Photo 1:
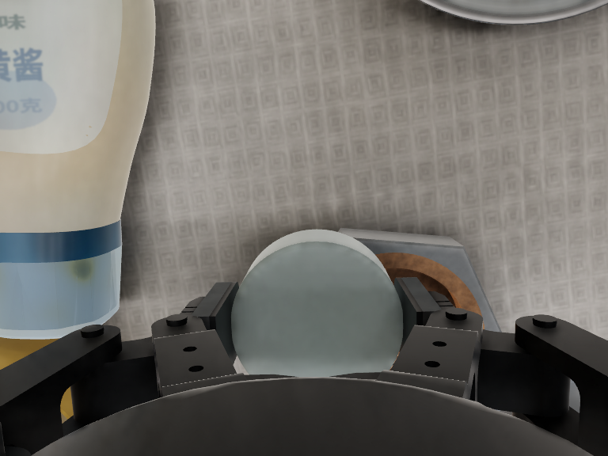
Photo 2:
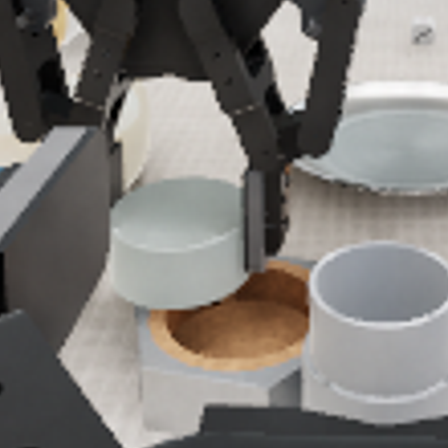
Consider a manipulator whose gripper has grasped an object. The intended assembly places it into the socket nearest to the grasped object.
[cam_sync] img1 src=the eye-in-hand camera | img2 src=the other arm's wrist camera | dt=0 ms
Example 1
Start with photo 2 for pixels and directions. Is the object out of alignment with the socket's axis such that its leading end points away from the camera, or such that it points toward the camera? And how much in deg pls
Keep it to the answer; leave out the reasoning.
Away, 1°

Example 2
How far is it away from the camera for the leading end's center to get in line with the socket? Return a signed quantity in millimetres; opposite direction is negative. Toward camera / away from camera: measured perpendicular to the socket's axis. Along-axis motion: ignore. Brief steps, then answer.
Photo 2: leading end at (183, 266), socket at (243, 309)
Photo 1: leading end at (316, 304), socket at (392, 341)
Let g be the gap along the axis, d the offset away from photo 2's camera, and s the offset to the right in photo 2
s ≈ -20.7 mm
In photo 2 it looks 15.3 mm out along the axis: 0.85 g + 0.53 d + 0.02 s = 15.3
In photo 1 it looks -20.1 mm out along the axis: 0.39 g - 0.92 d + 0.05 s = -20.1
Solving: g = 4.4 mm, d = 22.6 mm
=> -22.6

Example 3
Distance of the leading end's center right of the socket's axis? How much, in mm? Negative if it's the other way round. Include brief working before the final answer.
Leading end at (183, 266), socket at (243, 309)
Gap along the axis ≈ 4.4 mm
Pushed straight in, it lands at (183, 278)
Its miss has a component of 59.1 px left
Scale that way ≈ 2.86 px/mm
Offset = 59.1 / 2.86 = 20.7 mm
=> -20.7
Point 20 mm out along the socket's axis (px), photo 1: (402, 366)
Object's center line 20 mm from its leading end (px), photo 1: (316, 325)
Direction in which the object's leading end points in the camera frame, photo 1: [0.03, -0.17, 0.99]
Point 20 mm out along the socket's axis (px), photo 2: (241, 253)
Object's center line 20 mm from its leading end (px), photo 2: (181, 214)
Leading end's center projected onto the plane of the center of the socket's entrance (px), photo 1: (317, 300)

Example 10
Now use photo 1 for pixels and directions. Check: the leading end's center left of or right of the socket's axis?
Left
